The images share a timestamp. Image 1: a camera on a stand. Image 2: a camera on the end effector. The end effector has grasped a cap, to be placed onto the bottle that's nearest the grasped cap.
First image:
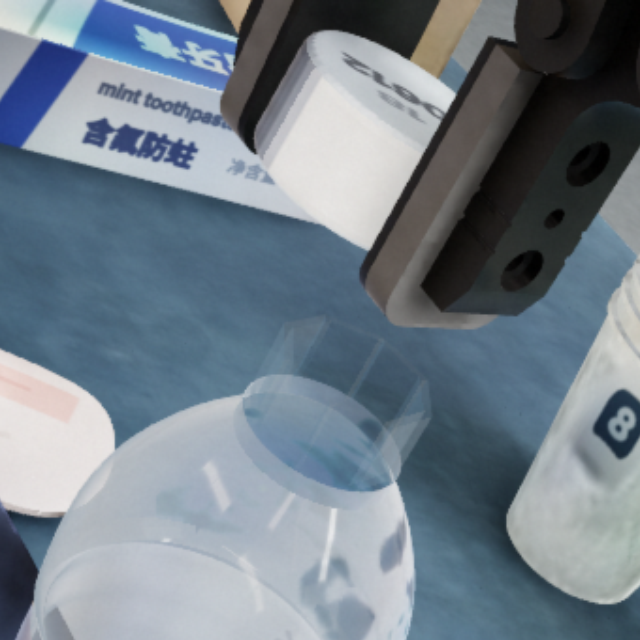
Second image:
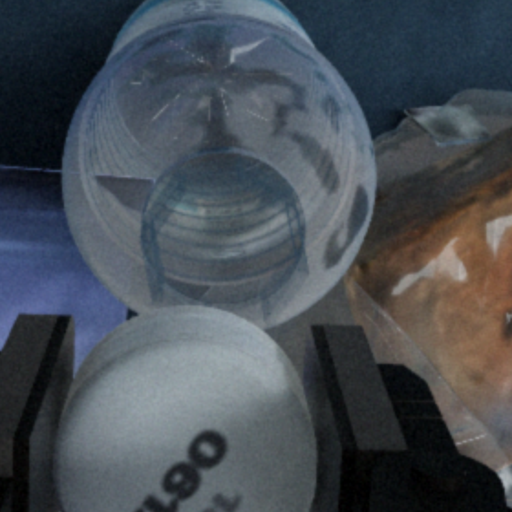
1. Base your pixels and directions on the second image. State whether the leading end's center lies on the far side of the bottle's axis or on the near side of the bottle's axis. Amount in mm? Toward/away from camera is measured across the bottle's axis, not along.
12.5 mm to the far side
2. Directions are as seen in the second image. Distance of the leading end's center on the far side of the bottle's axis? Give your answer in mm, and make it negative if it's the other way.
12.5
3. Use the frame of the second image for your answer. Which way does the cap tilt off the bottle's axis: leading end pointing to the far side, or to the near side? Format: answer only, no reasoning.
Far side
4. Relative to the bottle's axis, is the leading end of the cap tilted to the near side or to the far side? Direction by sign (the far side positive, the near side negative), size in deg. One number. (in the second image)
5
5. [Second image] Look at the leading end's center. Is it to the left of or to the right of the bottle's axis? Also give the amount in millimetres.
5.8 mm left
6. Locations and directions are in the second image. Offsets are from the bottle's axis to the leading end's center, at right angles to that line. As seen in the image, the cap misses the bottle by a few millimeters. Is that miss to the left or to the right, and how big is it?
To the left, 5.8 mm
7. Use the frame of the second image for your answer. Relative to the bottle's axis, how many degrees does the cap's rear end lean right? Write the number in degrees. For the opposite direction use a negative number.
0
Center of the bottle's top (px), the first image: [359, 369]
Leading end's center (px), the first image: [352, 198]
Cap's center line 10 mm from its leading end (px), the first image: [389, 136]
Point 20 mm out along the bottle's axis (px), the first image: [421, 260]
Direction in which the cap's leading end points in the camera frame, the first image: [-0.54, 0.69, 0.47]
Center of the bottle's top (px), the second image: [225, 258]
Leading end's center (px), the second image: [186, 419]
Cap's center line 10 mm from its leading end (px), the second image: [185, 451]
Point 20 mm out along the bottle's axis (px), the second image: [228, 308]
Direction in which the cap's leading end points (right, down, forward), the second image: [-0.03, -0.08, 1.00]
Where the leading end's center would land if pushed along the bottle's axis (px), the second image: [187, 340]
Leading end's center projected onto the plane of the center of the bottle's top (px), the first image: [273, 345]
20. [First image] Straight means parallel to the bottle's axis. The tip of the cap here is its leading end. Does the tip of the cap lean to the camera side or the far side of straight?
It leans to the camera side, by 4°.
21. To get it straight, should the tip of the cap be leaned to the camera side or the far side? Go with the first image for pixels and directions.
Lean it 4° to the far side.
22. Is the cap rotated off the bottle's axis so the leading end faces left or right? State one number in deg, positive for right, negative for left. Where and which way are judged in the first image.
-3
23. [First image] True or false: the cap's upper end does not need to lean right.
true
